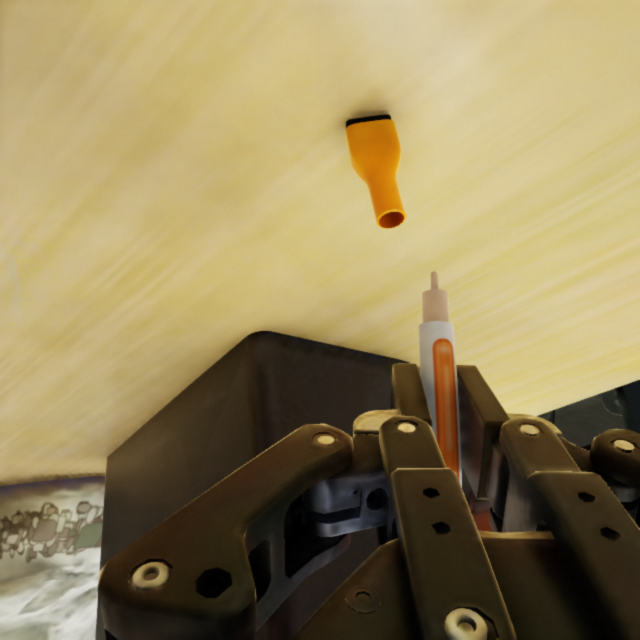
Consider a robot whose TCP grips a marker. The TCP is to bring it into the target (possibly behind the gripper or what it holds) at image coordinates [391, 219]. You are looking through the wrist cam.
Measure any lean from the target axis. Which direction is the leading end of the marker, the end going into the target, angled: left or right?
right
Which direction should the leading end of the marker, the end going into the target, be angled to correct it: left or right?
left
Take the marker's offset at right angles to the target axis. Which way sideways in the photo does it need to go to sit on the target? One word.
left
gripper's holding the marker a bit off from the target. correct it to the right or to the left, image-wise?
to the left
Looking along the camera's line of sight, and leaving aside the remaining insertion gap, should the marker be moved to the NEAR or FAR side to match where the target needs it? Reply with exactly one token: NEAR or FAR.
FAR
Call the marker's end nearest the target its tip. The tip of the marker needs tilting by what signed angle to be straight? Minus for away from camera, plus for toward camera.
-7°
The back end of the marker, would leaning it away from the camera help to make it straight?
No
